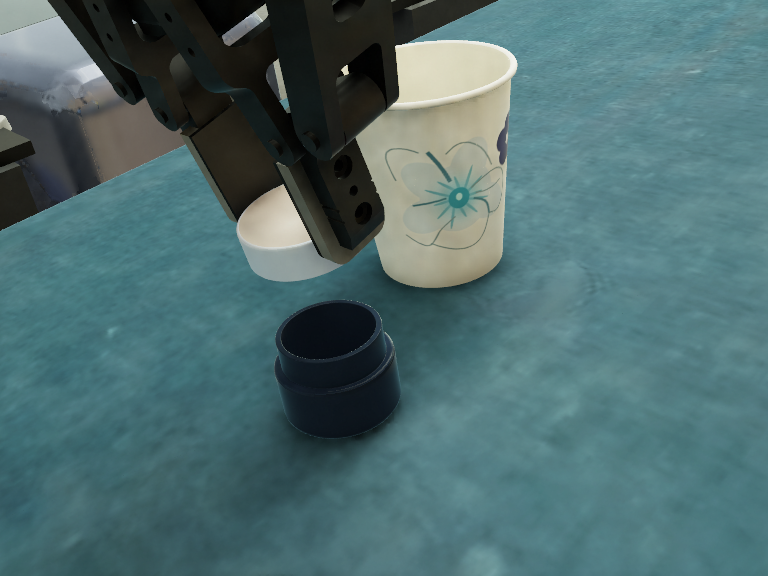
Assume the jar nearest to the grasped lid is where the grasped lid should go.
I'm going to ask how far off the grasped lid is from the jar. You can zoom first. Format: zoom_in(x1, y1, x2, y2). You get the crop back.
zoom_in(210, 160, 450, 400)
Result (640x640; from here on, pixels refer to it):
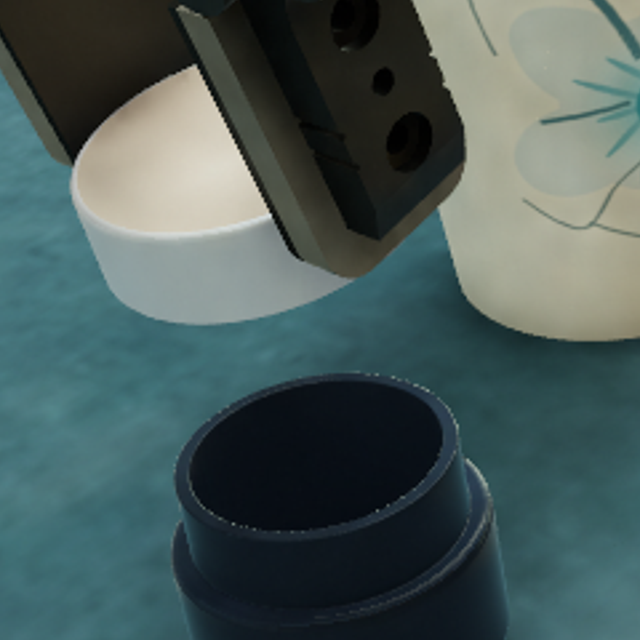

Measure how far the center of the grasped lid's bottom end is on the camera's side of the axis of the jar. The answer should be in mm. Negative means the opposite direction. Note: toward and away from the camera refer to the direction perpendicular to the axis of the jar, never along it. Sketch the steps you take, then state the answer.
Lower end at (266, 218), jar at (315, 452)
Gap along the axis ≈ 33.5 mm
Pushed straight on, it lands at (315, 450)
Its miss has a component of 1.8 px away from the camera
Scale that way ≈ 4.47 px/mm
Offset = 1.8 / 4.47 = 0.4 mm
Answer: -0.4

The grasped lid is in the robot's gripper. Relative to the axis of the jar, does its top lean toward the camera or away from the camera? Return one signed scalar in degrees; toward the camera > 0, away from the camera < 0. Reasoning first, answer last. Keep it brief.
If it were straight, the grasped lid would be seen about 62° from end-on
It's seen about 59° from end-on
Its top leans 62 - 59 = 3° toward the camera, so its lower end points away from the camera
Answer: +3

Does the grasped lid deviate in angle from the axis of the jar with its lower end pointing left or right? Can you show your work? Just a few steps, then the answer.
Lower end at (266, 218)
10 mm back along its center line: (241, 148)
If it were straight, that would be at (250, 143)
The difference has a component of 10.3 px left
At about 8.72 px/mm, that's 10.3 / 8.72 = 1.2 mm
Its top leans asin(1.2 / 10) = 7° that way, so its lower end points right
Answer: Right

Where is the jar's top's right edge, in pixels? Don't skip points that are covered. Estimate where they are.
(457, 421)

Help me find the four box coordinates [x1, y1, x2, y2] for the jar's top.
[173, 372, 456, 540]

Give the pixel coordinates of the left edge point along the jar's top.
(172, 482)

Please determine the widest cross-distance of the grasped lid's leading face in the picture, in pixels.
342 px

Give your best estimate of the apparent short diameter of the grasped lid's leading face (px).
178 px

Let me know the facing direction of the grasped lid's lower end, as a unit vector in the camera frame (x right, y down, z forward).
[0.24, 0.78, 0.58]

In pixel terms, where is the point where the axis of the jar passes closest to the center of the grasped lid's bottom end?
(266, 220)
